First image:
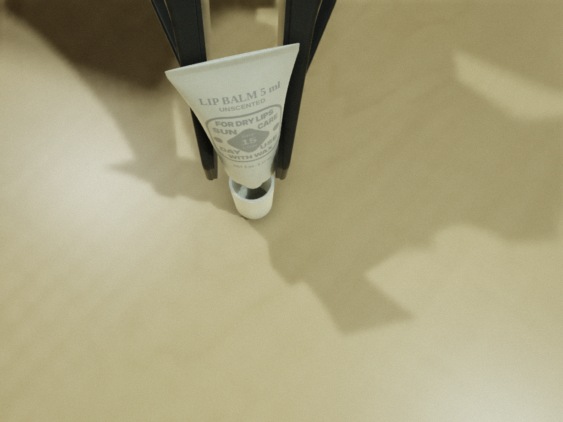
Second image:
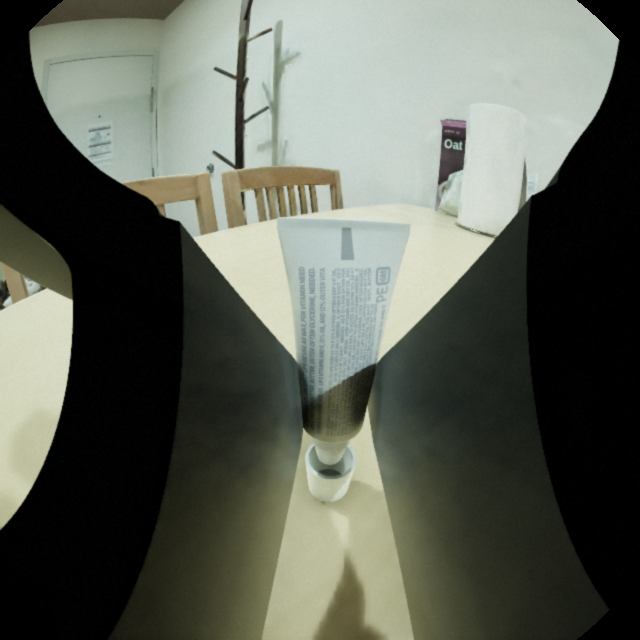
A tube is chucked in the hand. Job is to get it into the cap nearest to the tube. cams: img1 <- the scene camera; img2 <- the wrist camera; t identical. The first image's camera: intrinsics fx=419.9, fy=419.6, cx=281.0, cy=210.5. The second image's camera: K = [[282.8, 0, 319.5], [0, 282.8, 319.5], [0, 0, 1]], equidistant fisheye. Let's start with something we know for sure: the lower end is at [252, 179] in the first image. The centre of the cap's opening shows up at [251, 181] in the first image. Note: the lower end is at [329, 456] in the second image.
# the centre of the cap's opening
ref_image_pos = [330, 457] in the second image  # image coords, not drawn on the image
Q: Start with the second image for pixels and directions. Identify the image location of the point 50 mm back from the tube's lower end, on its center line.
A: [342, 291]

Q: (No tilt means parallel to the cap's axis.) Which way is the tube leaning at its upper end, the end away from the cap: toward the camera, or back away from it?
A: Back away from it

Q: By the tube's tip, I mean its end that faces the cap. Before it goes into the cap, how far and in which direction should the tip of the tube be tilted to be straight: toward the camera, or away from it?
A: 4° away from the camera

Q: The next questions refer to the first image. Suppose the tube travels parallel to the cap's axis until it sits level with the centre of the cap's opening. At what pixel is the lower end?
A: [253, 180]

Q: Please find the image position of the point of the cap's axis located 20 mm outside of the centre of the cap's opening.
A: [247, 152]

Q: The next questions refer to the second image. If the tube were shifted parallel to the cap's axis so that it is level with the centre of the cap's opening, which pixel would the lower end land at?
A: [329, 458]

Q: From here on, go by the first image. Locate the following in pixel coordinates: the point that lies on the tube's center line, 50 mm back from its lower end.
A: [240, 97]

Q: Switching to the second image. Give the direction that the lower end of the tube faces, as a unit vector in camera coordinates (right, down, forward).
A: [-0.03, 0.90, 0.44]

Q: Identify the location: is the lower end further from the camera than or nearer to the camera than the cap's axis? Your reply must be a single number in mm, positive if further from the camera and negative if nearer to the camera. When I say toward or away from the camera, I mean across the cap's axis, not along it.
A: -0.2

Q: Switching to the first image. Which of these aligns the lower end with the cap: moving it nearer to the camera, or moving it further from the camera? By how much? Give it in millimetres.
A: nearer, 0.2 mm
